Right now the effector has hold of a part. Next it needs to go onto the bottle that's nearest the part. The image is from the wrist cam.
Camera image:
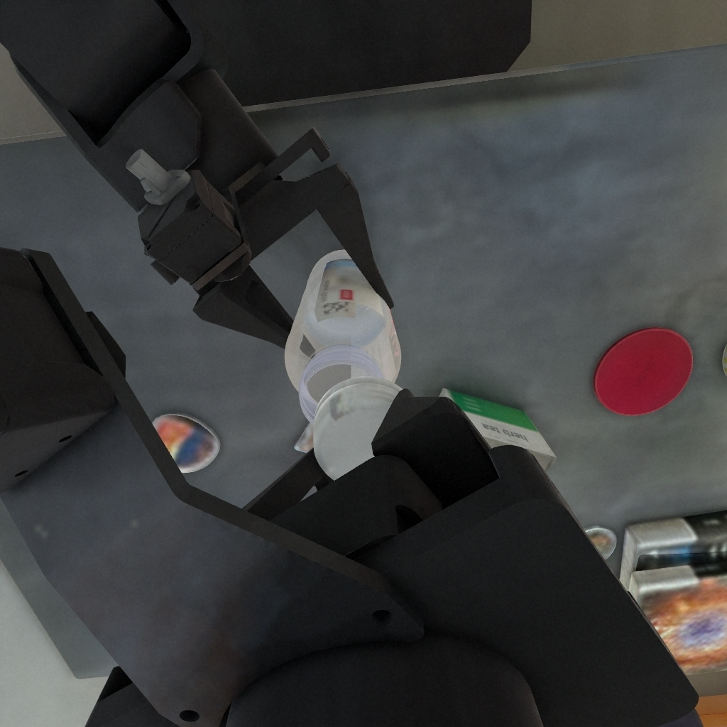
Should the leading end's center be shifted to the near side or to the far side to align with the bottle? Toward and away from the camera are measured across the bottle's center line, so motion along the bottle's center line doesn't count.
Near side
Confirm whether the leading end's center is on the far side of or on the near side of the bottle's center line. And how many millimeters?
Far side, 7.6 mm
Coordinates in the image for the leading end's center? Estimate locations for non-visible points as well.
[365, 420]
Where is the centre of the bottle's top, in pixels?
[342, 400]
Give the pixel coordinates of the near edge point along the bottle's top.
[340, 361]
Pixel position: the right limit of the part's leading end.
[416, 419]
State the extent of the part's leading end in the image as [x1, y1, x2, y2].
[314, 374, 416, 462]
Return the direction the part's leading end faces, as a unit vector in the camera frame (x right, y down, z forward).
[-0.02, -0.41, 0.91]
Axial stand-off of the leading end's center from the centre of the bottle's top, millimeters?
4.0 mm
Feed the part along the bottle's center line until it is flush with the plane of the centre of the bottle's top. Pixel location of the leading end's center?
[365, 415]
